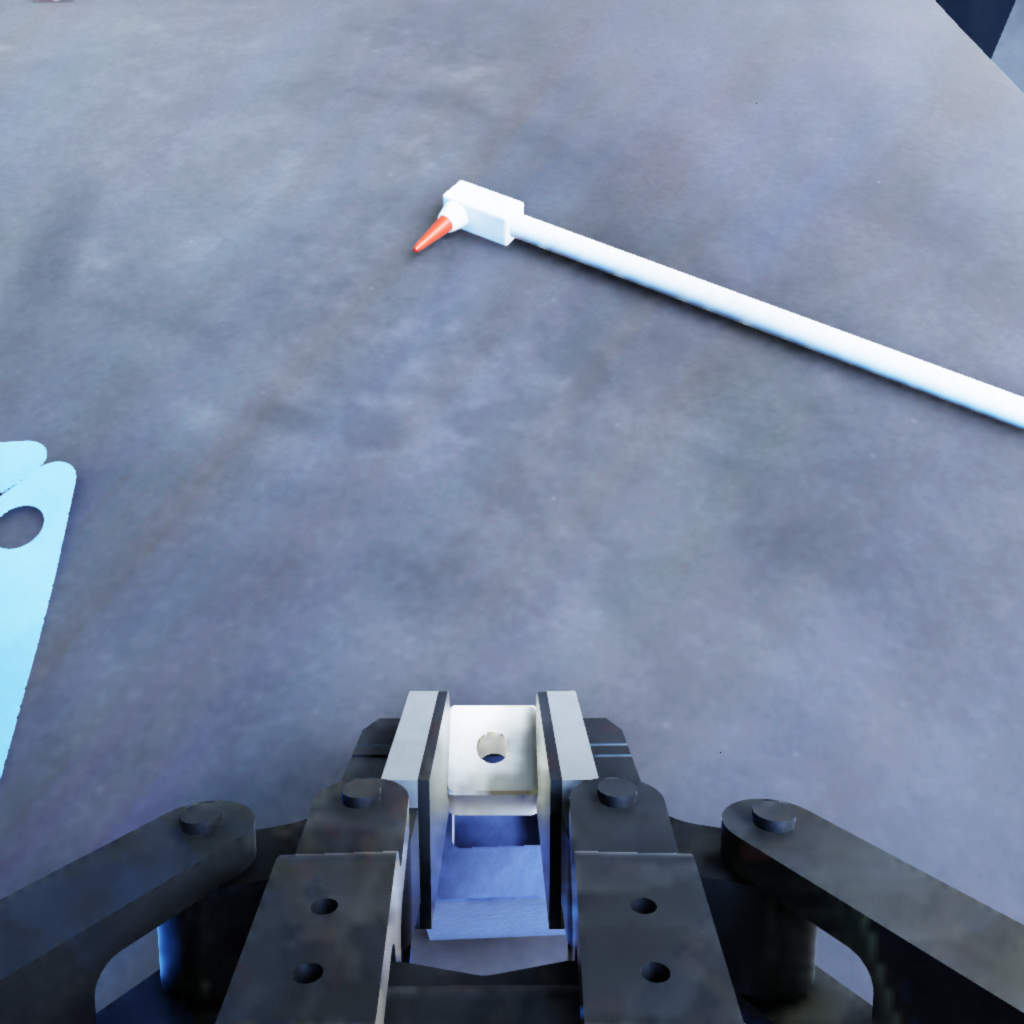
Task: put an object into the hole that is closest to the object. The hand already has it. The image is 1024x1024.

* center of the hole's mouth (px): (497, 799)
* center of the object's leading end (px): (494, 771)
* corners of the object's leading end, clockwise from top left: (451, 729), (537, 729), (539, 816), (447, 816)
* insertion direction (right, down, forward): [0.00, 0.61, 0.79]
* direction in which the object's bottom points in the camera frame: [0.00, 0.60, 0.80]
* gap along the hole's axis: 6.8 mm
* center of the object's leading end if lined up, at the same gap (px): (497, 787)
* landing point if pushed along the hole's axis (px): (494, 785)
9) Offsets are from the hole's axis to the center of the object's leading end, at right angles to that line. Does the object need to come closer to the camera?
Yes.
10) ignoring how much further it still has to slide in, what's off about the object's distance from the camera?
it's too far
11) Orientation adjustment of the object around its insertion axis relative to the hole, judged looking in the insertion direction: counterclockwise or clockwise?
counterclockwise
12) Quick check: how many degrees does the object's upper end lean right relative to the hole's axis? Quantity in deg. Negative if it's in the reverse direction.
-0.2
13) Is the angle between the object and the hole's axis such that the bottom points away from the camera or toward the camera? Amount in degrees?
away, 1.1 deg
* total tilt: 1.1 deg
